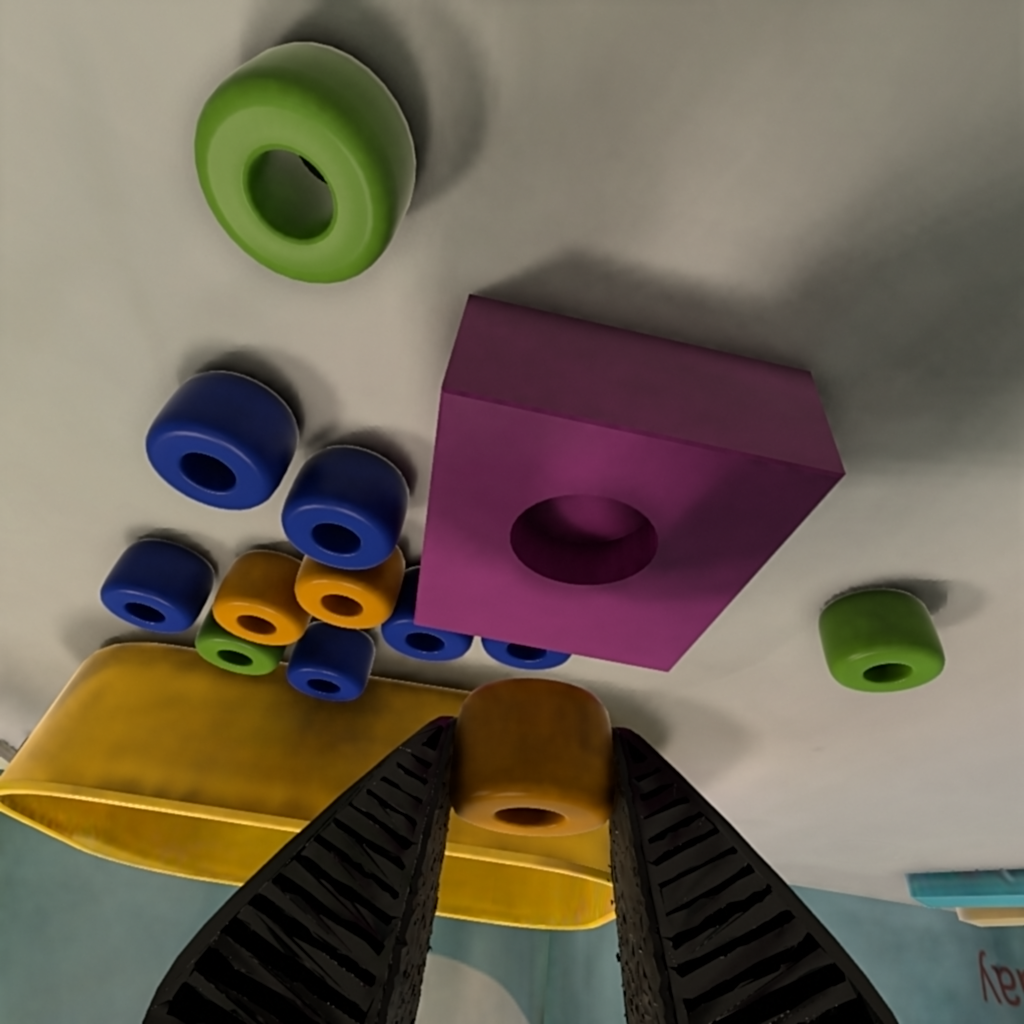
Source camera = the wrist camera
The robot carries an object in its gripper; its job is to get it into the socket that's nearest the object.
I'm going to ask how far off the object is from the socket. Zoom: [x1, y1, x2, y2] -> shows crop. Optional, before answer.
[320, 400, 790, 870]
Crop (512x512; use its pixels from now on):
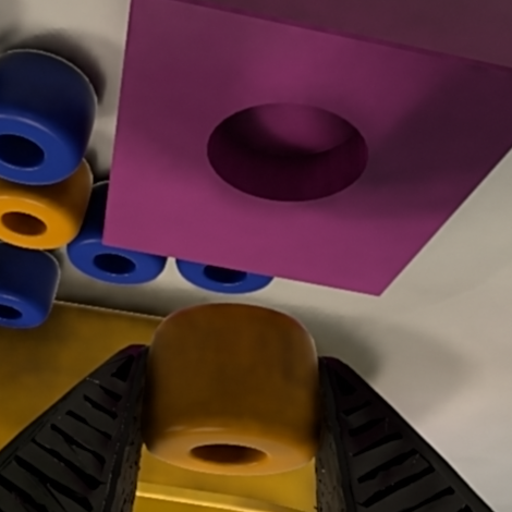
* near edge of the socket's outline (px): (291, 102)
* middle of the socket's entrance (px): (286, 156)
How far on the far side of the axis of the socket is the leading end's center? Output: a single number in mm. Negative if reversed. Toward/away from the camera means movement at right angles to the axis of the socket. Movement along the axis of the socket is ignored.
13.6
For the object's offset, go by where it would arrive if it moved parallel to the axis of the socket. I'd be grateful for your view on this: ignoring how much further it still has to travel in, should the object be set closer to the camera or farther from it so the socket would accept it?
closer
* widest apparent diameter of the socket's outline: 161 px
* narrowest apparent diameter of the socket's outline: 98 px
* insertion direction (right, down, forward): [0.11, -0.76, 0.65]
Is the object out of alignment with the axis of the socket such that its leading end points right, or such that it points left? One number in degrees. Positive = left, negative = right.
3
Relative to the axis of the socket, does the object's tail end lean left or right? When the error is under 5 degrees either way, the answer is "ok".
ok
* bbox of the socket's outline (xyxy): [206, 103, 368, 201]
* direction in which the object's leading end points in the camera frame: [0.06, -0.75, 0.65]
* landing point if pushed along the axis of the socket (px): (245, 196)
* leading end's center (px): (233, 333)
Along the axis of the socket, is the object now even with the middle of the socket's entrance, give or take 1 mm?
no
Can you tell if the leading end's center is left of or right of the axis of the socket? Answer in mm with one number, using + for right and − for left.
-7.1
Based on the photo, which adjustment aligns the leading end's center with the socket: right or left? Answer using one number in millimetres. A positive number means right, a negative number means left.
7.1
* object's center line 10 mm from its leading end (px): (231, 393)
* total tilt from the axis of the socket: 3 degrees
